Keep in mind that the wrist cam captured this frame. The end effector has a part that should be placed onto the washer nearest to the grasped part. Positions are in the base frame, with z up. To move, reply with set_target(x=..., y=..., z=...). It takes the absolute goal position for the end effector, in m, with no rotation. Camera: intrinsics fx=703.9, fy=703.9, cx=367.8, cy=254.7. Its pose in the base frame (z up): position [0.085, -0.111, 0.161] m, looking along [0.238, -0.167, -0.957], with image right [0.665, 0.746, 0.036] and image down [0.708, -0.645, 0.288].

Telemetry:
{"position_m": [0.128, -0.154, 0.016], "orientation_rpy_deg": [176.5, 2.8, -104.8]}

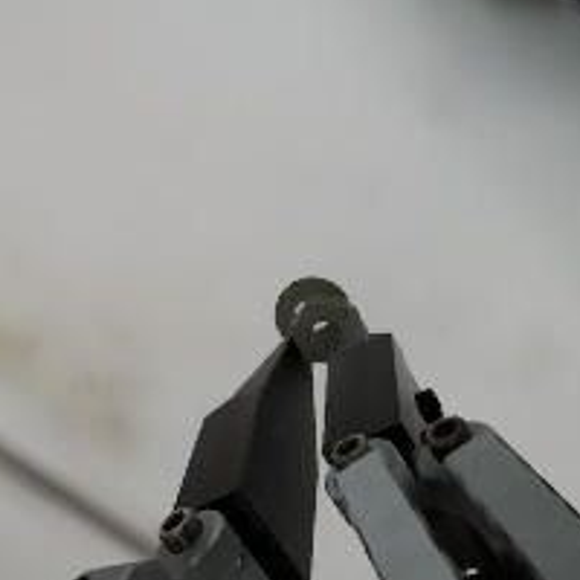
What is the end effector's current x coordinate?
0.128 m
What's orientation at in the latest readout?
[176.5, 2.8, -104.8]
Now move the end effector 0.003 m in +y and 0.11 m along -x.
set_target(x=0.018, y=-0.151, z=0.016)
